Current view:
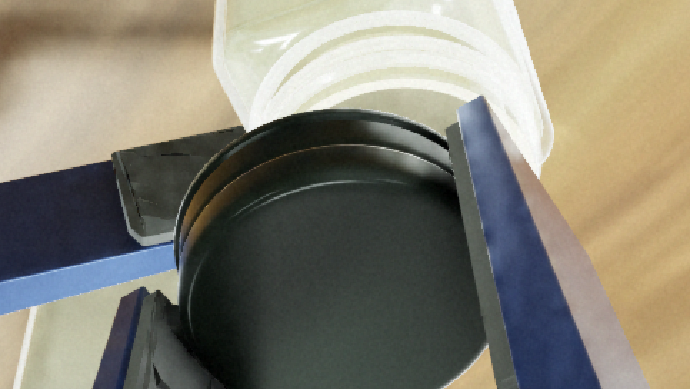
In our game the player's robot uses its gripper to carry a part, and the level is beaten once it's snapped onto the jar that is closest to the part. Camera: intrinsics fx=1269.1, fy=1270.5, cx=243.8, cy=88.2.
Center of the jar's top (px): (398, 192)
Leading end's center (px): (334, 240)
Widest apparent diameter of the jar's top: 279 px
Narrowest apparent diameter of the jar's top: 217 px
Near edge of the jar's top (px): (389, 75)
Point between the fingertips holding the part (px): (350, 282)
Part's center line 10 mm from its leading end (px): (341, 292)
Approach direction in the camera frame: [0.02, -0.56, 0.83]
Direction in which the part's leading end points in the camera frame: [-0.02, -0.53, 0.85]
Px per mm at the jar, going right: 7.9
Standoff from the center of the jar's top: 3 mm
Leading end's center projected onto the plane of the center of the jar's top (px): (333, 226)
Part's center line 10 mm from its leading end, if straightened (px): (338, 294)
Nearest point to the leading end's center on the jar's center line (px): (400, 206)

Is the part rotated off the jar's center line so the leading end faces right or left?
Left

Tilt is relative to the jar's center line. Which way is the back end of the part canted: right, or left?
It's canted right.

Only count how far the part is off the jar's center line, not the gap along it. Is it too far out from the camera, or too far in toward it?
Too far out from the camera, 5 mm.

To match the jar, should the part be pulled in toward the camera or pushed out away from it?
Pulled in

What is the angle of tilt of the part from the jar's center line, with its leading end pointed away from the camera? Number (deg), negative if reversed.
1

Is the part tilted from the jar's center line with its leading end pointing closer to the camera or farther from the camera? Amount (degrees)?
1° farther
